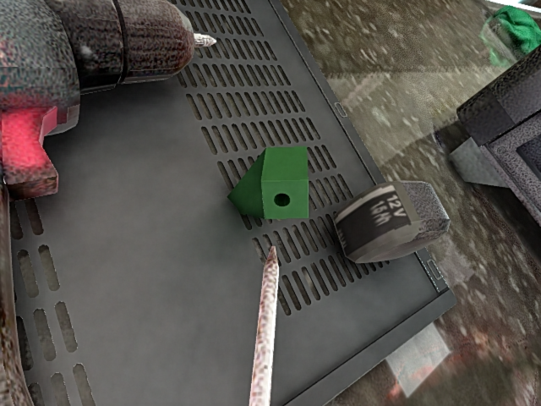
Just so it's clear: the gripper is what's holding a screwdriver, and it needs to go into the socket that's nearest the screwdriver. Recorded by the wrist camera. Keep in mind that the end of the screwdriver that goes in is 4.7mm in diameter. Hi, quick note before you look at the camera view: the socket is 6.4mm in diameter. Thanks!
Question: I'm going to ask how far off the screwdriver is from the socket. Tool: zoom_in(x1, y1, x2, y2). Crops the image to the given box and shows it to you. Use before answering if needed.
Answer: zoom_in(180, 150, 350, 320)
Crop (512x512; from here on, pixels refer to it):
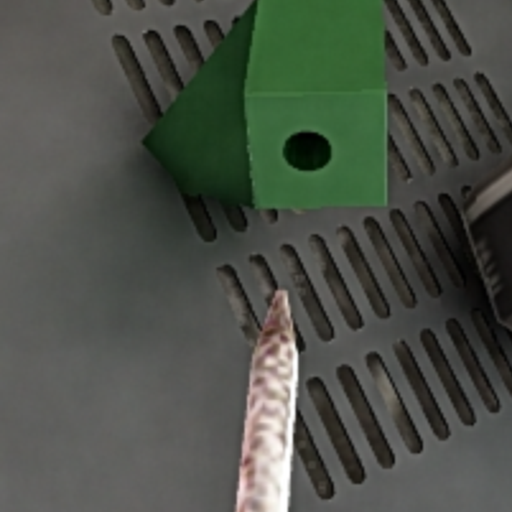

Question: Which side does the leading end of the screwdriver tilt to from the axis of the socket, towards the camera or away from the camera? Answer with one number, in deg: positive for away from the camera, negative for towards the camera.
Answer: -6

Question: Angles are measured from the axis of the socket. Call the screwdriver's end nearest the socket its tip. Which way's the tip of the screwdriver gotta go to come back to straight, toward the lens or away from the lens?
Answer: Away

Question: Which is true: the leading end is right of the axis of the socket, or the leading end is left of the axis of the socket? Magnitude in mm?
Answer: Left, 2 mm

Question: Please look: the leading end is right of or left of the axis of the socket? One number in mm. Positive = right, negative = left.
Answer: -2

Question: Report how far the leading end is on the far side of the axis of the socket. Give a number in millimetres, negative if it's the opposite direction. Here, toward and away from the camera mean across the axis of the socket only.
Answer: 0
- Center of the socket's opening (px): (307, 151)
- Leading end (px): (281, 292)
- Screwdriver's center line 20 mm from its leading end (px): (267, 448)
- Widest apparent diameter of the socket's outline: 49 px
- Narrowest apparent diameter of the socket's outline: 40 px
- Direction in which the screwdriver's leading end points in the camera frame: [0.08, -0.67, 0.74]
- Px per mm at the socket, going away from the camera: 6.3
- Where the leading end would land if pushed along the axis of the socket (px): (292, 153)
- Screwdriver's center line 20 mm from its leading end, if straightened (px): (269, 435)
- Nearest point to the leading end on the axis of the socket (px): (298, 291)
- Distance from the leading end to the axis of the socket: 2 mm
